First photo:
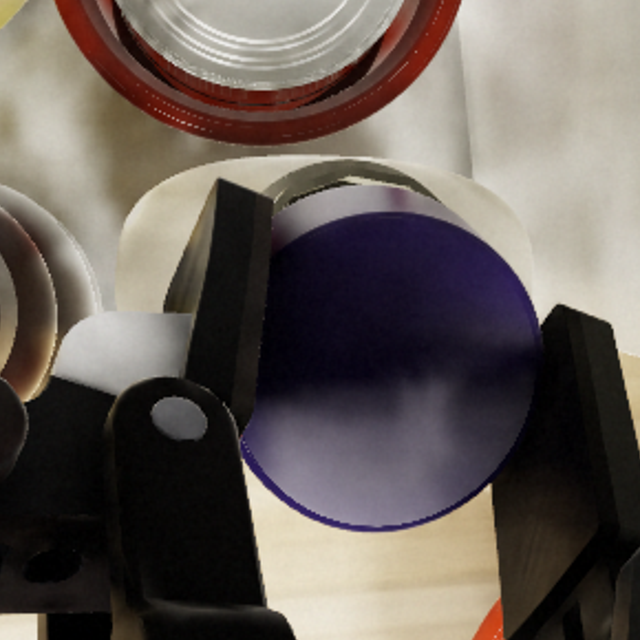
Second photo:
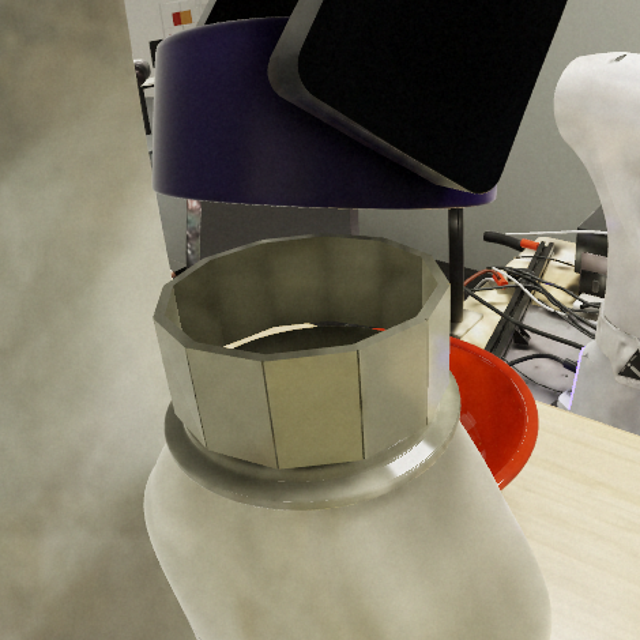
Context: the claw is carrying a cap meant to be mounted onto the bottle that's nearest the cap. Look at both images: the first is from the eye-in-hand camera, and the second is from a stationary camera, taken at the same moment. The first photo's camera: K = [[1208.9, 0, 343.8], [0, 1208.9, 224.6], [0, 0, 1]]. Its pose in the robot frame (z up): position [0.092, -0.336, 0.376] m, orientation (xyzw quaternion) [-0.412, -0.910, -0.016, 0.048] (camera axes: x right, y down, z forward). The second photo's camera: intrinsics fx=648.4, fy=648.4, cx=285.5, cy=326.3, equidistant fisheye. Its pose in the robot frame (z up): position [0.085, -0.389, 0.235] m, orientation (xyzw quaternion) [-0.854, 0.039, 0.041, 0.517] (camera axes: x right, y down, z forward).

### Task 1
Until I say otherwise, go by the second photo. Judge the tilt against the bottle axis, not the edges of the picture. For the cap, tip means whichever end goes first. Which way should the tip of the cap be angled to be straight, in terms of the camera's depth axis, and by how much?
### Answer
Away from the camera, 11°
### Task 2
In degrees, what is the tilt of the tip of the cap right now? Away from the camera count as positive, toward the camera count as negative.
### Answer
-11°
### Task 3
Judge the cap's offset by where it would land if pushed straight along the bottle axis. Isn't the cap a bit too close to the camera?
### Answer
No
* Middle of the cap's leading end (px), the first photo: (362, 336)
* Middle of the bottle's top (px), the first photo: (359, 293)
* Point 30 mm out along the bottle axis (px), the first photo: (388, 304)
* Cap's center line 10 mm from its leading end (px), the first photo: (375, 358)
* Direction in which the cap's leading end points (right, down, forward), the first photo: [-0.15, -0.20, 0.97]
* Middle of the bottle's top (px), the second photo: (299, 283)
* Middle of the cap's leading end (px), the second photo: (327, 190)
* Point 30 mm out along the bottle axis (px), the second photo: (270, 34)
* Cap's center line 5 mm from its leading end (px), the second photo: (327, 148)
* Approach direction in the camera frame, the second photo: [0.11, 0.88, 0.46]
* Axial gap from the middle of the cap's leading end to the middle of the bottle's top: 11 mm
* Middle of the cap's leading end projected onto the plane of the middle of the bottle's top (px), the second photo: (334, 270)
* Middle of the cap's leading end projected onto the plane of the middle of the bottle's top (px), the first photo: (353, 330)
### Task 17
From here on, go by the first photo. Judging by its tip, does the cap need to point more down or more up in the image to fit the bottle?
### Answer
down
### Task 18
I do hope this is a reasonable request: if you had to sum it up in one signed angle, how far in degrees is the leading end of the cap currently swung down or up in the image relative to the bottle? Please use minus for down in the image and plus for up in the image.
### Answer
+12°
